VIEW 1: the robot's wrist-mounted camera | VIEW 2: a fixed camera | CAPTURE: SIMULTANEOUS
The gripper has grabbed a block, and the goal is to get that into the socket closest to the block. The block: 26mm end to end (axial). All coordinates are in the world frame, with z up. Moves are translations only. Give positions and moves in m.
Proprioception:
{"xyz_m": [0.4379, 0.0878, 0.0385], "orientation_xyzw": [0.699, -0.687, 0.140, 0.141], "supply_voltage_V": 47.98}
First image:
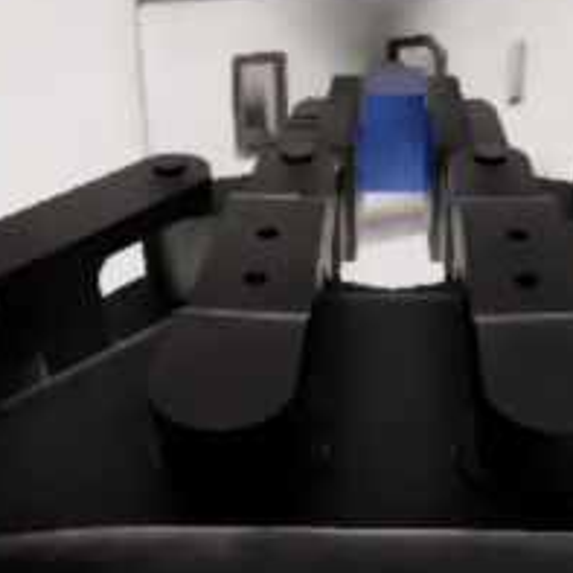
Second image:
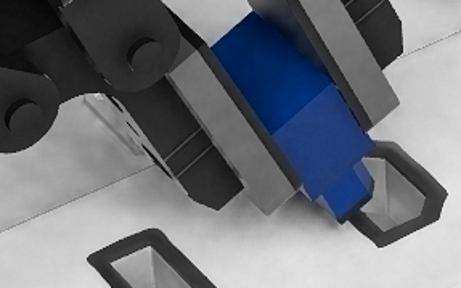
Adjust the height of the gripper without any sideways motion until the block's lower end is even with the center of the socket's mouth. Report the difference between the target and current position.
[0.0000, 0.0000, -0.0052]
